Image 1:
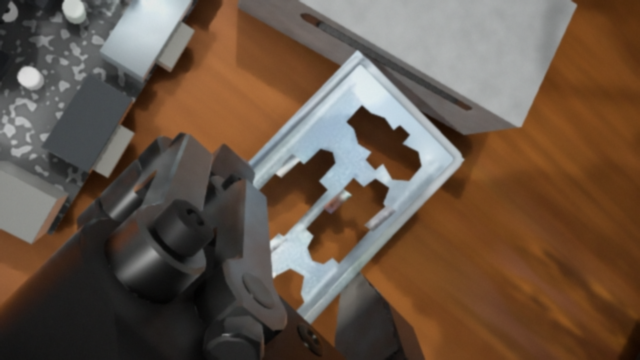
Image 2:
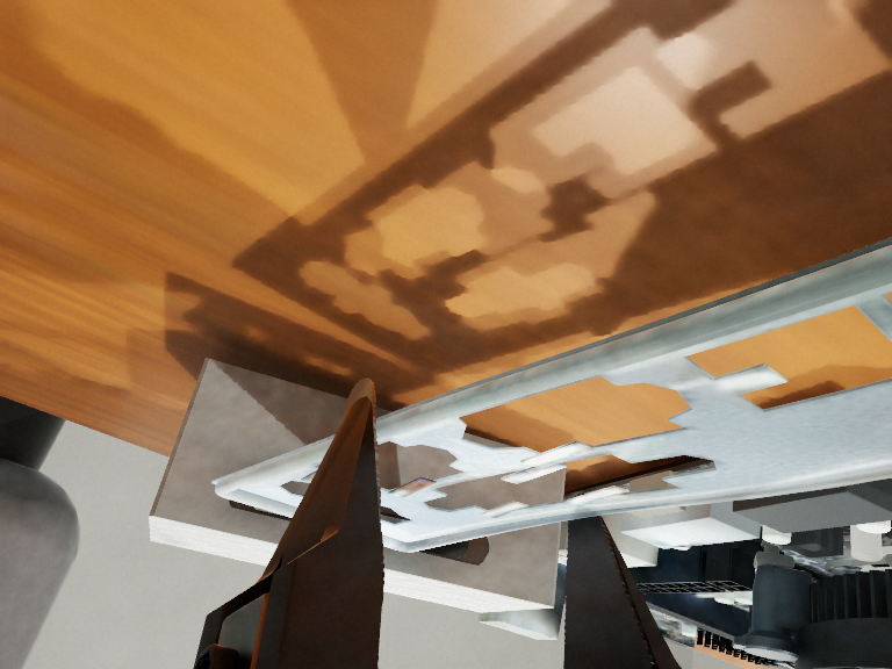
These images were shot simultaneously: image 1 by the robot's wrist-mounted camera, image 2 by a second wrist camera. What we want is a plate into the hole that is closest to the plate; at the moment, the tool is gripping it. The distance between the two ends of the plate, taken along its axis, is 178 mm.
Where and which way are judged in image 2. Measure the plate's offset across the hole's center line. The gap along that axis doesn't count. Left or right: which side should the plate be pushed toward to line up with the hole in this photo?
right
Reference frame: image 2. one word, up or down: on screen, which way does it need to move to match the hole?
up
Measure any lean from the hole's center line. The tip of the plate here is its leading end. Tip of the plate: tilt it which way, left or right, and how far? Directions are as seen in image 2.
18° to the right
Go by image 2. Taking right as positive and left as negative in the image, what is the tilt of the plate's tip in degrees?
-18°
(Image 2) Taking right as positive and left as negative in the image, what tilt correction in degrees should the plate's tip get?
18°
